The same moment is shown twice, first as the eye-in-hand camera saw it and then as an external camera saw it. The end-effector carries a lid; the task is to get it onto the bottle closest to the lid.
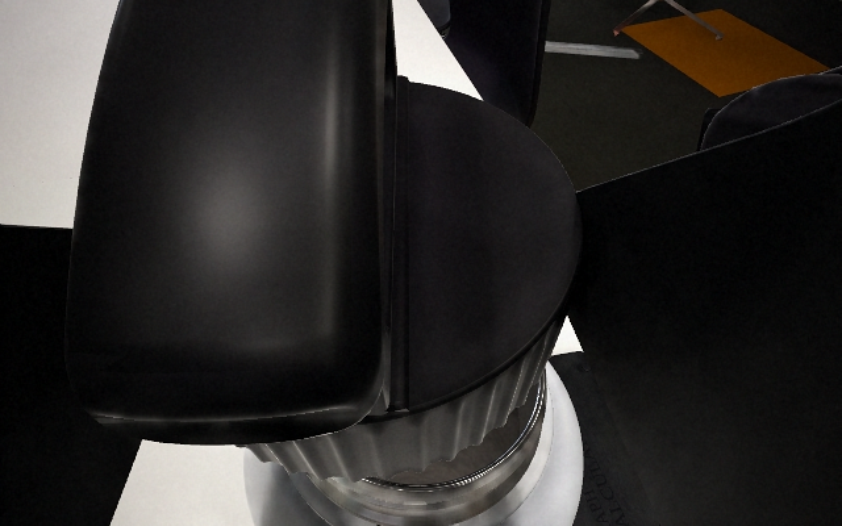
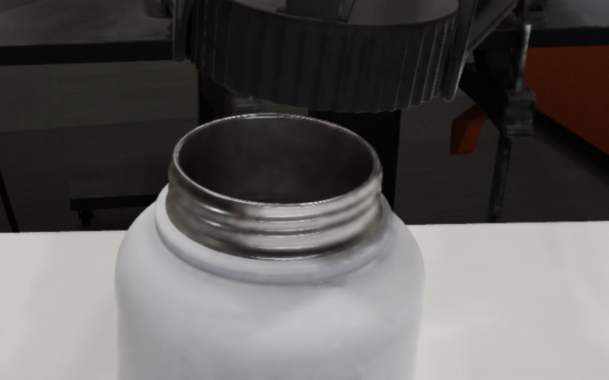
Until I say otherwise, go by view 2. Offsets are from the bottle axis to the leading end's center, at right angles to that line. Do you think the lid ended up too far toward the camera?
No
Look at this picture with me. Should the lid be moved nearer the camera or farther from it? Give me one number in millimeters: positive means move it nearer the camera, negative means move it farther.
+0.8 mm
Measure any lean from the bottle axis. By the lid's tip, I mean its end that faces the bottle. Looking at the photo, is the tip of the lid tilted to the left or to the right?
To the left.
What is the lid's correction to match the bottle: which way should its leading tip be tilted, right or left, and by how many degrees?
Right, 4 degrees
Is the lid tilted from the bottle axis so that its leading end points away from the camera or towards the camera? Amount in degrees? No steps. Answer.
Towards, 3°
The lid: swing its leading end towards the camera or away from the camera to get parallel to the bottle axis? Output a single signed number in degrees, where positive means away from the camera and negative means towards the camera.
+3
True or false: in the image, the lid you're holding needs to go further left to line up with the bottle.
True
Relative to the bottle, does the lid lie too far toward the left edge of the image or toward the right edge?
It lies too far toward the right edge.
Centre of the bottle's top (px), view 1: (417,362)
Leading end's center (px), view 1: (369,292)
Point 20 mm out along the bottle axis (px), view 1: (420,306)
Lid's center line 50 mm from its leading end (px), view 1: (322,33)
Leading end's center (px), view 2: (316,65)
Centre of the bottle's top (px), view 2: (276,154)
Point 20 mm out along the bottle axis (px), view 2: (279,88)
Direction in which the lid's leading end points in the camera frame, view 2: [-0.12, 0.90, 0.42]
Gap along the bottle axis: 26.7 mm
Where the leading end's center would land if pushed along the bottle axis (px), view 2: (311,155)
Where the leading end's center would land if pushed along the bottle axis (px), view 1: (374,369)
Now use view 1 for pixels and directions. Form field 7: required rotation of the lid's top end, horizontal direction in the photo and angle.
Right, 4°
